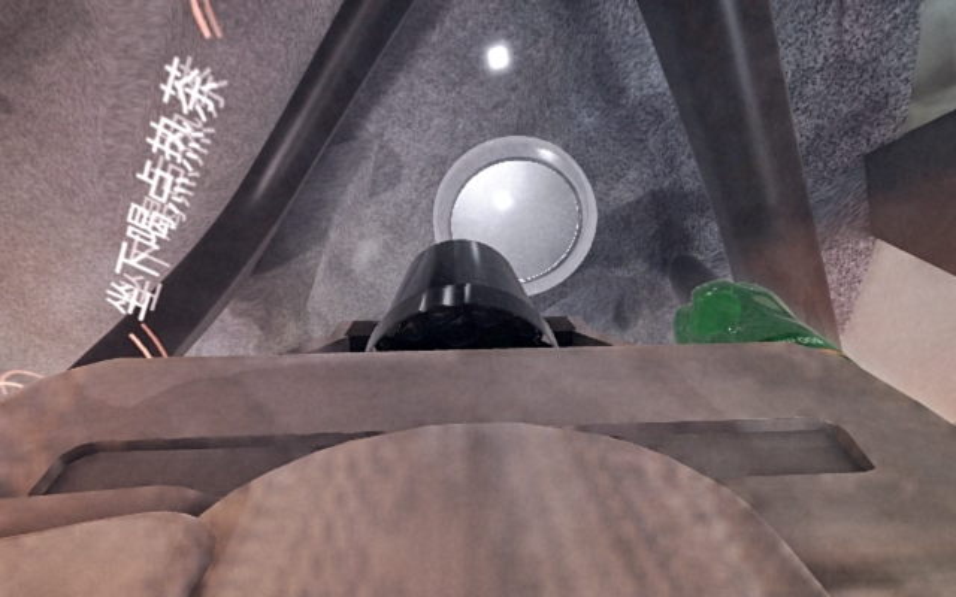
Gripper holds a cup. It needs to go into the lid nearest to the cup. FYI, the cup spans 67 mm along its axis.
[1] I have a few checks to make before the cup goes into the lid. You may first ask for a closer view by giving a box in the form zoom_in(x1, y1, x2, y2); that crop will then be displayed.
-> zoom_in(300, 50, 710, 460)
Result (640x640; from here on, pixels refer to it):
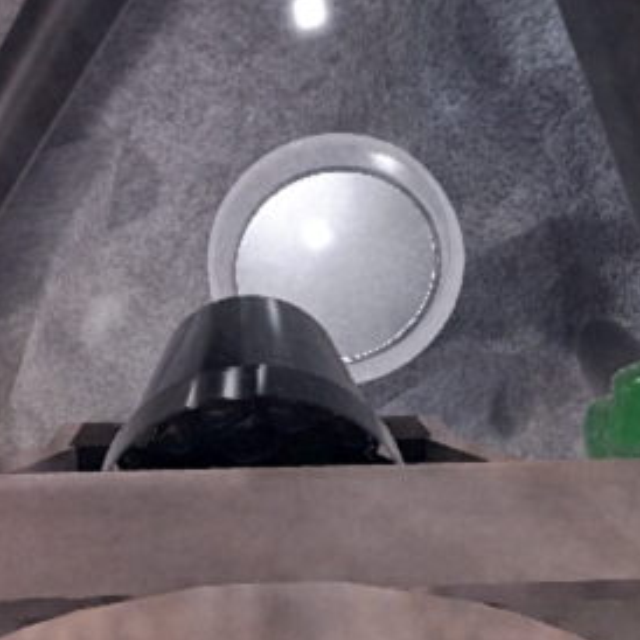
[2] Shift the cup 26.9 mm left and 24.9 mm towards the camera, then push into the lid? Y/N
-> No. That move goes the wrong way. Shift the cup 26.9 mm right and 24.9 mm towards the camera. Then slide it straight in.
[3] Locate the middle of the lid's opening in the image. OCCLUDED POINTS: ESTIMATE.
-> (336, 277)
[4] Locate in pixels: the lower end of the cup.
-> (250, 376)
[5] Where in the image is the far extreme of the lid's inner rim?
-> (344, 373)
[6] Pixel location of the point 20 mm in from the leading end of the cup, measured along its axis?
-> (251, 413)
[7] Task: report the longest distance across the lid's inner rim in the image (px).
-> 225
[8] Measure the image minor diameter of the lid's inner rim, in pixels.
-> 206
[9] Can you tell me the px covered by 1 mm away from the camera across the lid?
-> 3.5
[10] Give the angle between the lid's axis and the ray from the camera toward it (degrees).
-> 22.6
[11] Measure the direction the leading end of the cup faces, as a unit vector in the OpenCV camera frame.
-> [-0.05, -0.49, 0.87]
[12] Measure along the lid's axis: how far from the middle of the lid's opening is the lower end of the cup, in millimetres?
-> 4.1 mm
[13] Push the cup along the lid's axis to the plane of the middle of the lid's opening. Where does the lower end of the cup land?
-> (250, 369)
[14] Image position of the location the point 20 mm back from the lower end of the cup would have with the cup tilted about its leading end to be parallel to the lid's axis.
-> (250, 414)
